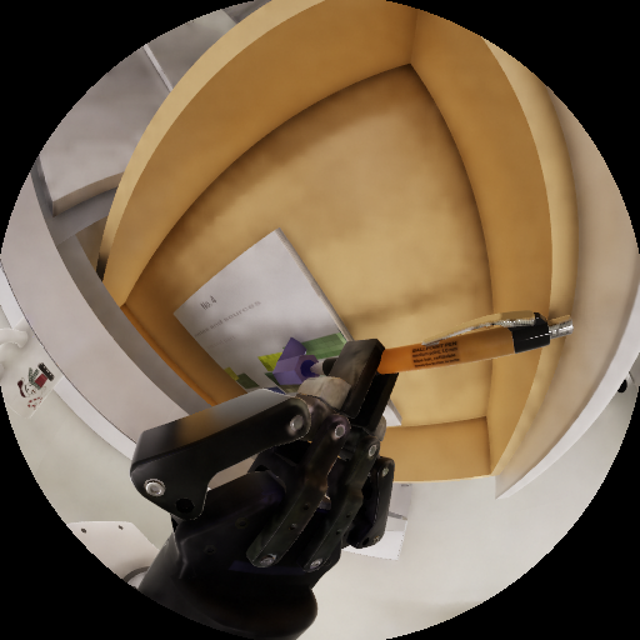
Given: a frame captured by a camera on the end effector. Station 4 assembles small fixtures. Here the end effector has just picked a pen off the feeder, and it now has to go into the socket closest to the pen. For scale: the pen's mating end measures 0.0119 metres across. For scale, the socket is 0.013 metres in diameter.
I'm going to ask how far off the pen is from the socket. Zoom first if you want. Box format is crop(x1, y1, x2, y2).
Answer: crop(240, 310, 370, 440)
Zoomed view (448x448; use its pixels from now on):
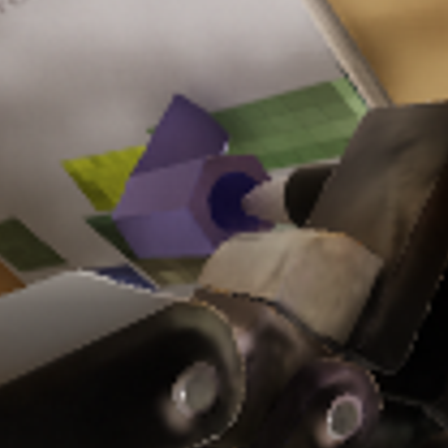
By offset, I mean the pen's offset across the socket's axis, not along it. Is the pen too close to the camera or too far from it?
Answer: Too close
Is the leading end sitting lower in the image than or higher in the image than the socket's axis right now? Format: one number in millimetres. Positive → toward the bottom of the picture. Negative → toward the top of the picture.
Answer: 0.4
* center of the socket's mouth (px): [237, 203]
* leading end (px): [248, 203]
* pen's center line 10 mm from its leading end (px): [282, 200]
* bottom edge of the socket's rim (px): [242, 235]
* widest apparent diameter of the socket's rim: 65 px
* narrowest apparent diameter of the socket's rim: 56 px
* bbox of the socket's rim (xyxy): [208, 171, 265, 235]
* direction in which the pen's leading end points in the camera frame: [-0.64, 0.22, 0.74]
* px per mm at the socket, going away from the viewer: 4.3
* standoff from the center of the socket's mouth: 9.1 mm
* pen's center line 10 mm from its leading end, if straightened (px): [277, 199]
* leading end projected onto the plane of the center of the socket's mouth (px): [225, 207]
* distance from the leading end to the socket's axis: 2.9 mm
